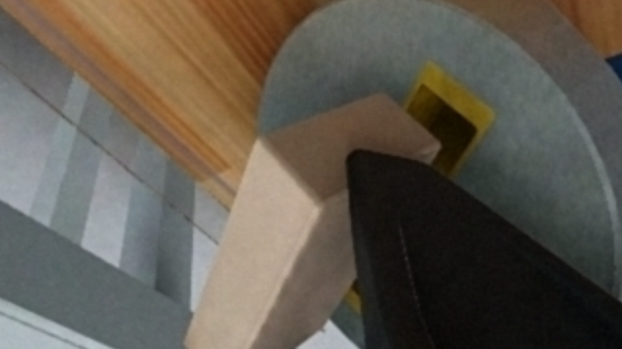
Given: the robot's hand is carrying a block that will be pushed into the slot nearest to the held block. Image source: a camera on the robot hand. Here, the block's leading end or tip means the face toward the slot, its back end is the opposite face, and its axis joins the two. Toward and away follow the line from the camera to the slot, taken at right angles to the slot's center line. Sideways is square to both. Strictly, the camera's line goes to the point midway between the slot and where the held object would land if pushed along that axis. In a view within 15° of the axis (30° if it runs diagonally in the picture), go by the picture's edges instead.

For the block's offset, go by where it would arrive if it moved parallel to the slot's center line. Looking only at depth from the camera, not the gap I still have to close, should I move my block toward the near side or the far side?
Toward the far side.
